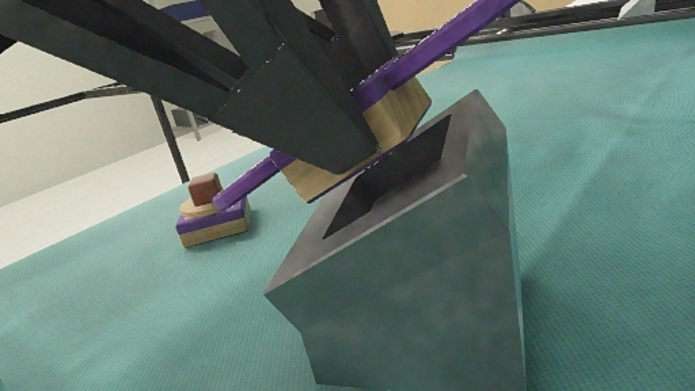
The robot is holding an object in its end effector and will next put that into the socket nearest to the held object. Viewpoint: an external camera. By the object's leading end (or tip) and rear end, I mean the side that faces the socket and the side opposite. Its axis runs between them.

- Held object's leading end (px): (372, 152)
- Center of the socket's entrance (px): (389, 174)
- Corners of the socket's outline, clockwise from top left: (355, 176), (451, 112), (438, 169), (320, 241)
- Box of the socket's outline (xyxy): [320, 112, 451, 241]
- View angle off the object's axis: 82 degrees
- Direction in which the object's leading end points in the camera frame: [0.60, 0.78, 0.17]
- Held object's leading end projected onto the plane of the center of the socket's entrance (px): (389, 173)
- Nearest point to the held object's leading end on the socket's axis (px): (372, 153)
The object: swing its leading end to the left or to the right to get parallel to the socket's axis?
Right
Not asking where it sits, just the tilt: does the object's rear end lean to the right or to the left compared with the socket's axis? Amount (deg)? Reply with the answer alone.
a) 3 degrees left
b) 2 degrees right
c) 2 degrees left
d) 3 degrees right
d
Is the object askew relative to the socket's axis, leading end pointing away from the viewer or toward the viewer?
Toward
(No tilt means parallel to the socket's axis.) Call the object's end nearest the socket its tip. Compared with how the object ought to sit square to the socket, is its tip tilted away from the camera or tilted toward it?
Toward it
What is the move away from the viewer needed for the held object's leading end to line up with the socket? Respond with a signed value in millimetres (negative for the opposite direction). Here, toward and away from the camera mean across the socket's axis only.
0
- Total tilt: 5 degrees
